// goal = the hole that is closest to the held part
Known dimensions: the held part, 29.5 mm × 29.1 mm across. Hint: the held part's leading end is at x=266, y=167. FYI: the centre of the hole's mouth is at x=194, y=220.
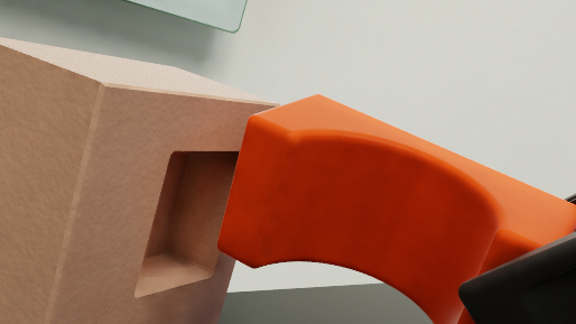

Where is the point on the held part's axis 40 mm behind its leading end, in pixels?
x=440, y=251

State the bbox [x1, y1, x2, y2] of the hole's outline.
[133, 150, 248, 298]

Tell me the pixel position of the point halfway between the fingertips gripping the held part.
x=508, y=280

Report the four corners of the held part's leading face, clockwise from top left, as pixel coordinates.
x=245, y=113, x=317, y=90, x=283, y=211, x=212, y=250

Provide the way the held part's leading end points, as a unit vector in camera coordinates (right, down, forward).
[-0.85, -0.43, 0.30]

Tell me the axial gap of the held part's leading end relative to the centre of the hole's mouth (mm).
10.3 mm

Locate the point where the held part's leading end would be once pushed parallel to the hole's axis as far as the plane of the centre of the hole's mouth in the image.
x=225, y=151

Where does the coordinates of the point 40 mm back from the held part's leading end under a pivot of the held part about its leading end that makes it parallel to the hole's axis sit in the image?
x=445, y=236

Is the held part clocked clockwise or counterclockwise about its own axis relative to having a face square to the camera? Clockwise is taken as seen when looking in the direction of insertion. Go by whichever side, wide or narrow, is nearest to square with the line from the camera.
Counterclockwise

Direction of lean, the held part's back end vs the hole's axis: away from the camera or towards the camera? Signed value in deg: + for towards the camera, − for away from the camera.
-2

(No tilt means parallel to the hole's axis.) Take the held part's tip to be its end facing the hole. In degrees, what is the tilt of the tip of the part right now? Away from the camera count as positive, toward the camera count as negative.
-2°

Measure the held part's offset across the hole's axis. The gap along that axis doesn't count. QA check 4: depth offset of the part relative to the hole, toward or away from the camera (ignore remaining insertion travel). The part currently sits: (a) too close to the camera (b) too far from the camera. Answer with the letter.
b

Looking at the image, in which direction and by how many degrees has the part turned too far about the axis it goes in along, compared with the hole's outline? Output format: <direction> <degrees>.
counterclockwise 12

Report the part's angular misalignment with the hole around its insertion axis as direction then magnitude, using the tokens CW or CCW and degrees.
CCW 12

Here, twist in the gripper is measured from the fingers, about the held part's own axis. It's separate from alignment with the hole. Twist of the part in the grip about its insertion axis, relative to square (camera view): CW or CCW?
CW

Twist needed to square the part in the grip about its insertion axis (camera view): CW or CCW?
CCW
